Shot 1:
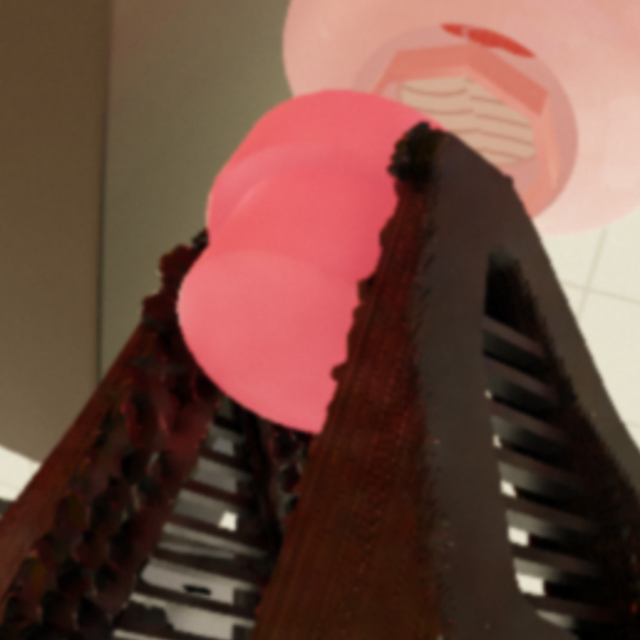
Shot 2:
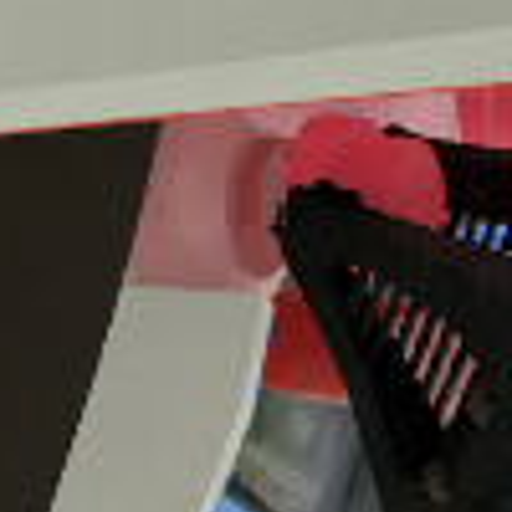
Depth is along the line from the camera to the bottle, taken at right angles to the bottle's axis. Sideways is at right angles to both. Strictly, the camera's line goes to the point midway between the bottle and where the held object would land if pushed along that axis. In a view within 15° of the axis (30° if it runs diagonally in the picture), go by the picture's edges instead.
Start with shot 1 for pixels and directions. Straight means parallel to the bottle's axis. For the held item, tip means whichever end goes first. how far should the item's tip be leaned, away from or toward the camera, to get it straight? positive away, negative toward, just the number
+5°
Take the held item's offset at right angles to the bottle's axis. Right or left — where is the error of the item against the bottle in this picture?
Left
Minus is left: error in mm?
-6.5 mm
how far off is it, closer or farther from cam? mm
farther, 3.3 mm
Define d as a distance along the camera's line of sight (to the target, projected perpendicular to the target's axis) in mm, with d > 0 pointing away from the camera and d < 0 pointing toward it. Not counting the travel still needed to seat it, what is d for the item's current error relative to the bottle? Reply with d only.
3.3
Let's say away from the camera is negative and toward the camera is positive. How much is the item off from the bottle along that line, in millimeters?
-3.3 mm
